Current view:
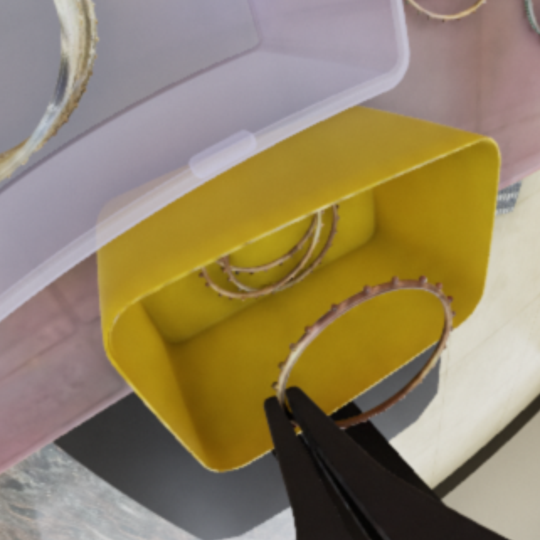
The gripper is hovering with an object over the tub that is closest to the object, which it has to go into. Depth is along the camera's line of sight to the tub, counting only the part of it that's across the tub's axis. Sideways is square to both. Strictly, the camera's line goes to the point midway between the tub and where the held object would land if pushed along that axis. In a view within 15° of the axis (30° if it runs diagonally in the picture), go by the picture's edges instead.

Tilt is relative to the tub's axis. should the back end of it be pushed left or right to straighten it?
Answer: right
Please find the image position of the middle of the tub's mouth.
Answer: (353, 316)
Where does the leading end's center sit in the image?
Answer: (368, 360)
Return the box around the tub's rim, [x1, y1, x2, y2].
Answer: [91, 131, 500, 477]
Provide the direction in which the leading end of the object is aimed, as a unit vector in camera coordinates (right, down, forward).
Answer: [-0.46, -0.56, 0.69]
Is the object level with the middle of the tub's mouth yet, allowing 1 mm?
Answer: no
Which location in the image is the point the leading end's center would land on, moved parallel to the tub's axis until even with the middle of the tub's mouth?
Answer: (338, 329)
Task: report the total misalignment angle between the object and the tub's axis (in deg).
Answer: 6
